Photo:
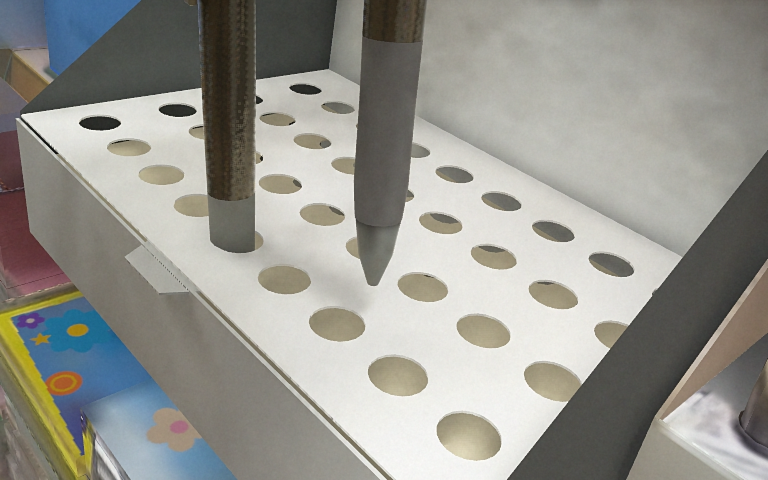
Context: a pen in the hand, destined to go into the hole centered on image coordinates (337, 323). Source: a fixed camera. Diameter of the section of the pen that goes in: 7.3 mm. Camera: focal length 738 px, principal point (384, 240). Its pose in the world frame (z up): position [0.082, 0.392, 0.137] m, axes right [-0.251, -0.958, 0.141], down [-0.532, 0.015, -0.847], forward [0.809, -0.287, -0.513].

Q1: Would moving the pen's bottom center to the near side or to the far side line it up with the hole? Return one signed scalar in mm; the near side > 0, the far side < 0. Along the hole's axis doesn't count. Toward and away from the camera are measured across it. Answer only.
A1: 3.6
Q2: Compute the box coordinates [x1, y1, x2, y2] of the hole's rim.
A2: [308, 306, 365, 341]
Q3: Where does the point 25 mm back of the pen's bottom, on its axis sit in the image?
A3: (382, 169)
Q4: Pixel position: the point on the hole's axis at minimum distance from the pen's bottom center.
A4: (342, 289)
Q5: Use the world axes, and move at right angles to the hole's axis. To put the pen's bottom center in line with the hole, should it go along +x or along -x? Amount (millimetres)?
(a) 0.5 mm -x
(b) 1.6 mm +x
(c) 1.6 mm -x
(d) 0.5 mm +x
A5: c
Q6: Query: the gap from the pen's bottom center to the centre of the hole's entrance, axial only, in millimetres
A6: 8.8
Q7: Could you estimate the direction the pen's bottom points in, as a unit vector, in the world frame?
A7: [-0.13, -0.03, -0.99]
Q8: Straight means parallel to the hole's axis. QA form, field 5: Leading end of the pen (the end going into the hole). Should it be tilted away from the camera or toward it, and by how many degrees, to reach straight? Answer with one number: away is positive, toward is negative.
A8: 6.4°
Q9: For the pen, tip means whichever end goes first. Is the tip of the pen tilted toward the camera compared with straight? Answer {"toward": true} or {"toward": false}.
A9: {"toward": true}
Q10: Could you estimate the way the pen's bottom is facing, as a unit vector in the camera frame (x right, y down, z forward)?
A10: [-0.08, 0.91, 0.41]
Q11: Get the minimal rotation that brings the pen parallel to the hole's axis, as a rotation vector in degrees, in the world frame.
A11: [2, -7, 0]
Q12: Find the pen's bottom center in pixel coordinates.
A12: (372, 283)
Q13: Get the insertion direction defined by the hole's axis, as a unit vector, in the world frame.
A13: [0.00, 0.00, -1.00]
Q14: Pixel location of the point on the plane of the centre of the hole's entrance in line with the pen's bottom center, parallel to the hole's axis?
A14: (367, 317)
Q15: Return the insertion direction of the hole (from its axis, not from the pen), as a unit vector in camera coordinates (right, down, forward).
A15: [-0.14, 0.85, 0.51]
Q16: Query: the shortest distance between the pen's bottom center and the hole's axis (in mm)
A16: 7.1
